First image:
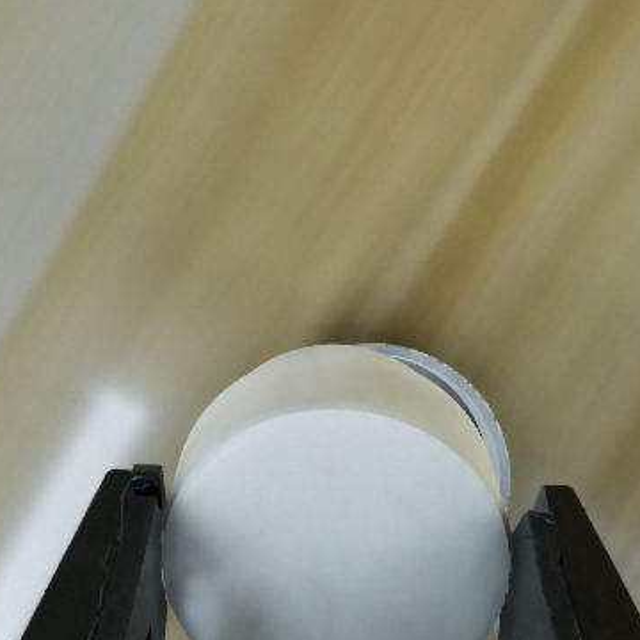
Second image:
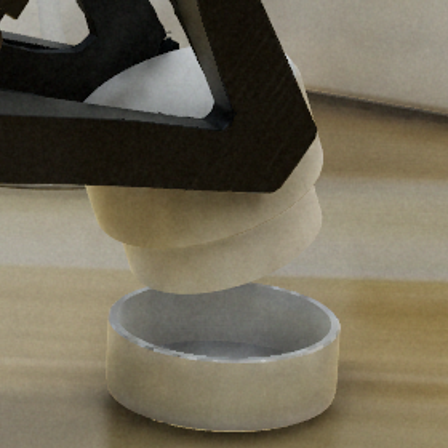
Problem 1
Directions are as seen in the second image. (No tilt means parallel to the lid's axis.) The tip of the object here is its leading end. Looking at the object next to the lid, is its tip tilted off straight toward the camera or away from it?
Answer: Its tip is tilted off away from the camera.
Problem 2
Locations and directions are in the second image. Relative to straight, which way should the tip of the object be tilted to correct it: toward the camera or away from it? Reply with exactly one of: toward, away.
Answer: toward
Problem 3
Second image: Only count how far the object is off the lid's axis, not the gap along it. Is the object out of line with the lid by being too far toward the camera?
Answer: No
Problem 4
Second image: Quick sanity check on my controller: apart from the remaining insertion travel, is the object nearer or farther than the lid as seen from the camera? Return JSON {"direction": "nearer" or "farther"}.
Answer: {"direction": "farther"}
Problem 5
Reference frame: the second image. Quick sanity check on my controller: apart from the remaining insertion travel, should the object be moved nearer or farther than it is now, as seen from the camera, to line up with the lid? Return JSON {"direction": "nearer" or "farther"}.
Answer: {"direction": "nearer"}
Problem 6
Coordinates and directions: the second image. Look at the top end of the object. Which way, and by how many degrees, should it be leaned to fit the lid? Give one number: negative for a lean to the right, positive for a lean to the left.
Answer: -17°
